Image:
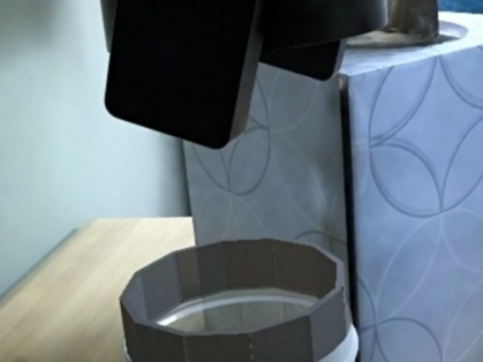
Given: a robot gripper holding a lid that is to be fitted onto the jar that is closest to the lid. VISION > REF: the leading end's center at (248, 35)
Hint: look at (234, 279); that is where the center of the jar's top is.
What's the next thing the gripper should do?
Move the lid 7 mm left and 2 mm away from the camera. Then slide it straight on.
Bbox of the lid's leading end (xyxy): [107, 17, 387, 59]
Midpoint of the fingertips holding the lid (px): (240, 105)
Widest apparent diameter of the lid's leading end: 281 px
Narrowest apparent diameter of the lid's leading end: 31 px
